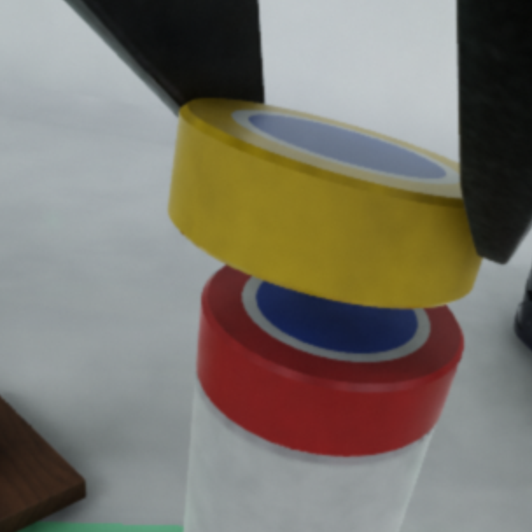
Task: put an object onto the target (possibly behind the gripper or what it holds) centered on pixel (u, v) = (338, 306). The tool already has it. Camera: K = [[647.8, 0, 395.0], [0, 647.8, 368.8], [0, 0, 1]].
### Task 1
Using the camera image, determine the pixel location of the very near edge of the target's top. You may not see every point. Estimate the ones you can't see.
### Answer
[325, 383]

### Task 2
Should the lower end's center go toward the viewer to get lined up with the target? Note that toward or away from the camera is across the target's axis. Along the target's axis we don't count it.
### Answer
No

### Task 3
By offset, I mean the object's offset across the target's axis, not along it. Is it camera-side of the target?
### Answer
Yes.

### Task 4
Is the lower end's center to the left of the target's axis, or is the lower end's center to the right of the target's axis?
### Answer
Left

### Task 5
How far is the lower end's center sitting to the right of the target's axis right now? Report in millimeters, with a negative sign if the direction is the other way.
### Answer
-3.4

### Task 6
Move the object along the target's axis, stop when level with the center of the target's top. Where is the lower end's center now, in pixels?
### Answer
[311, 325]

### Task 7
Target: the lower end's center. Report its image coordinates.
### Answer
[326, 243]

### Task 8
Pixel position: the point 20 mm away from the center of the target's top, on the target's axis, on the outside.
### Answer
[365, 181]

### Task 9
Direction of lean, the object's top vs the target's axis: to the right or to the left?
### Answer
Right

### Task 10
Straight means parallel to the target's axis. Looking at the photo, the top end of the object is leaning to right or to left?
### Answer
right

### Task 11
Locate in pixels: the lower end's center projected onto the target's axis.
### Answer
[355, 229]

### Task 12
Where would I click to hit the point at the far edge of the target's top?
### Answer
[348, 252]

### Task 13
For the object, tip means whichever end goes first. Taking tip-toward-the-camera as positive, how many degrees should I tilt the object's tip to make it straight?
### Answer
-7.1 degrees

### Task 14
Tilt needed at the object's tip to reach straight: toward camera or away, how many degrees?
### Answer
Away, 7.1°

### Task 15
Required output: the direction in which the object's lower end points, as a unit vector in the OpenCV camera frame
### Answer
[-0.27, 0.86, 0.43]
